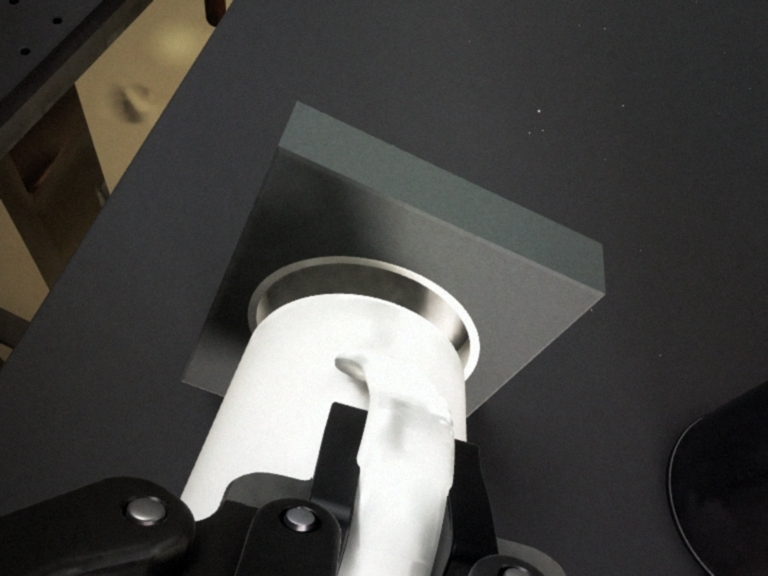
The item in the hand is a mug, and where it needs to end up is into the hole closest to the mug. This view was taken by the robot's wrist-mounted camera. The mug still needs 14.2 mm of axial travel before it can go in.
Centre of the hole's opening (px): [362, 339]
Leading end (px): [356, 368]
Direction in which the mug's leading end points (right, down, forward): [0.13, -0.68, 0.72]
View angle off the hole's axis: 52.9°
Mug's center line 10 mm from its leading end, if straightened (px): [350, 394]
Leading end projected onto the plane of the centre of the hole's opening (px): [364, 333]
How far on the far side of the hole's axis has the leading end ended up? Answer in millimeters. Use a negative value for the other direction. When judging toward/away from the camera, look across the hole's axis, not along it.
-3
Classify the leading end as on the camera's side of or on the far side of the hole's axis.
Camera's side
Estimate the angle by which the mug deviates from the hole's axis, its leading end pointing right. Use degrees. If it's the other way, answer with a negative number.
-1.2
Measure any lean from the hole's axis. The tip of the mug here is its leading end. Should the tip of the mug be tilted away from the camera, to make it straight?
No
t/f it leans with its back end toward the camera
true
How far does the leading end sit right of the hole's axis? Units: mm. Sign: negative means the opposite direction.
0
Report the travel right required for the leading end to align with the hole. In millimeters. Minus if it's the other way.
0
